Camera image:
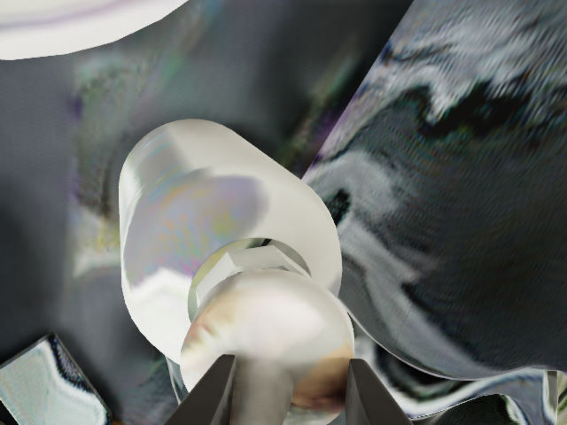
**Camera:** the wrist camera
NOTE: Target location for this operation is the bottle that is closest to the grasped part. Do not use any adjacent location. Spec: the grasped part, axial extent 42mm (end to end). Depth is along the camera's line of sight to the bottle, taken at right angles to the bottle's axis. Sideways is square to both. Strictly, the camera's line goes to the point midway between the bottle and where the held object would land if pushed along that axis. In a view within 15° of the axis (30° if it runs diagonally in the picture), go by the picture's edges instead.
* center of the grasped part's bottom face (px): [273, 335]
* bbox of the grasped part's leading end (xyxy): [195, 267, 353, 395]
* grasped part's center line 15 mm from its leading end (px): [264, 381]
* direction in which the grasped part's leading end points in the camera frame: [0.12, -0.43, 0.90]
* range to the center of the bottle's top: 13.3 cm
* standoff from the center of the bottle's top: 8.7 mm
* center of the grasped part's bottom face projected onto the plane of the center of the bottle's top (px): [263, 317]
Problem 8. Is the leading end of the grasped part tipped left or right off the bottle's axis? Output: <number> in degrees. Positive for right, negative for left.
24.9
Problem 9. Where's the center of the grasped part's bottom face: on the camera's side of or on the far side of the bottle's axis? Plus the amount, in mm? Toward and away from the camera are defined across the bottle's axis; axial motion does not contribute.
0.1 mm to the camera's side
